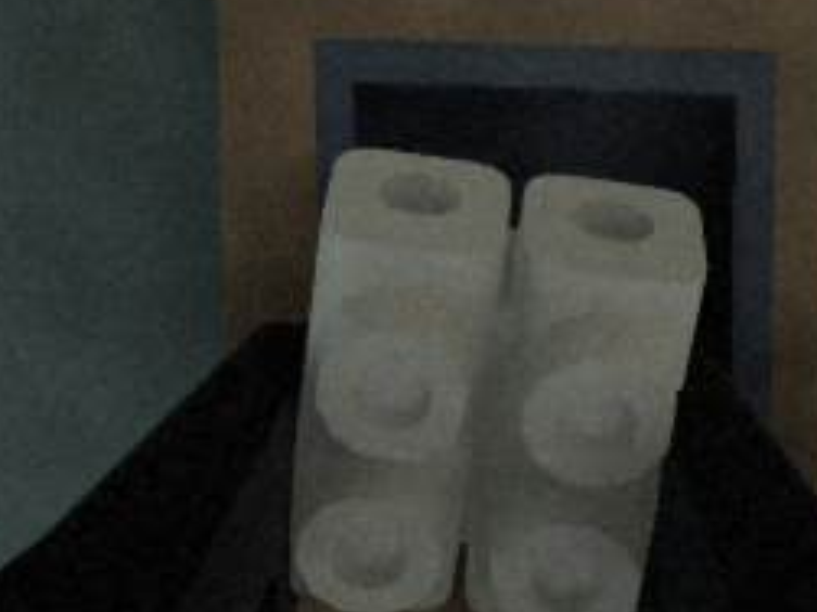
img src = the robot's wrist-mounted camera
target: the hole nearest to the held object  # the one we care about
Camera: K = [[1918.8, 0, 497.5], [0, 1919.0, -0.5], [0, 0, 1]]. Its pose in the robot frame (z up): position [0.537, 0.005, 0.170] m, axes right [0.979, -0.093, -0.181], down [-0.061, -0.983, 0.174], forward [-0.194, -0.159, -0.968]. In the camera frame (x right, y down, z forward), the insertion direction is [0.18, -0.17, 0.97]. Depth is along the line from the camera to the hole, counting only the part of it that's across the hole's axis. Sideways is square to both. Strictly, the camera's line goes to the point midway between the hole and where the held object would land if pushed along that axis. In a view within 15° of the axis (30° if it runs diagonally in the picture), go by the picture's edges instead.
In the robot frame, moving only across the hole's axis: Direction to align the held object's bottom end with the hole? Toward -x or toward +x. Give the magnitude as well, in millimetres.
1.6 mm +x
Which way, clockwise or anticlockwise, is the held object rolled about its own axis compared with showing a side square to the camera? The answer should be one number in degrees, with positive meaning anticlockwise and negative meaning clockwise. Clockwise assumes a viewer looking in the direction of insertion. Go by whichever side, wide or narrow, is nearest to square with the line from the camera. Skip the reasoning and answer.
-5
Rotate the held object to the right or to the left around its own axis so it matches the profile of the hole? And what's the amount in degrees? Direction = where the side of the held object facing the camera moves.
10 degrees left
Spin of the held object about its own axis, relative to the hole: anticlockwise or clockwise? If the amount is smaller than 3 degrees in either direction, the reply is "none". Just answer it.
clockwise
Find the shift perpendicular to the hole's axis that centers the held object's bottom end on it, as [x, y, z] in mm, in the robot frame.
[1.6, -0.1, 0.0]
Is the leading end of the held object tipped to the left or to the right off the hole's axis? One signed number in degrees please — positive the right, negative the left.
-13
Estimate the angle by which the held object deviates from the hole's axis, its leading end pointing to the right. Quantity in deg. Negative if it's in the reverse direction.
-13
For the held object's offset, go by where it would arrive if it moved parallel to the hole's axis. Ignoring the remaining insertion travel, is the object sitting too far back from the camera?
Yes.
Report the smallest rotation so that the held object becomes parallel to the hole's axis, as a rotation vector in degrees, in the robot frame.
[-13, -7, 0]
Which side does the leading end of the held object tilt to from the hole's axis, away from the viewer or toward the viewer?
toward
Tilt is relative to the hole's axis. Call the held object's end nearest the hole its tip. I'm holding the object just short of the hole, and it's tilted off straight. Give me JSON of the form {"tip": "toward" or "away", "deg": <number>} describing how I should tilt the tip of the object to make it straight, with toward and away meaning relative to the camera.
{"tip": "away", "deg": 8}
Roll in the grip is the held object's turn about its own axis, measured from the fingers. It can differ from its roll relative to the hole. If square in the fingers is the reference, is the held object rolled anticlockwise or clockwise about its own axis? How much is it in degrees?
5 degrees clockwise
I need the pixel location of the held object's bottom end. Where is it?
[490, 341]
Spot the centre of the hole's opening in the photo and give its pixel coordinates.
[541, 294]
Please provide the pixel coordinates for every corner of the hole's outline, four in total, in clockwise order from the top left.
[352, 81], [735, 94], [729, 507], [361, 481]
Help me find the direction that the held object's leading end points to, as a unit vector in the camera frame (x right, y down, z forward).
[0.03, -0.39, 0.92]
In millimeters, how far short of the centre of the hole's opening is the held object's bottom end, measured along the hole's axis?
8.8 mm
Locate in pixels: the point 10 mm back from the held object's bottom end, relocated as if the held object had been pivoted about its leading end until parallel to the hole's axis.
[457, 404]
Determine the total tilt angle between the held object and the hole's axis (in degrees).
15
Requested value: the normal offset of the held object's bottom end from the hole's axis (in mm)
1.6
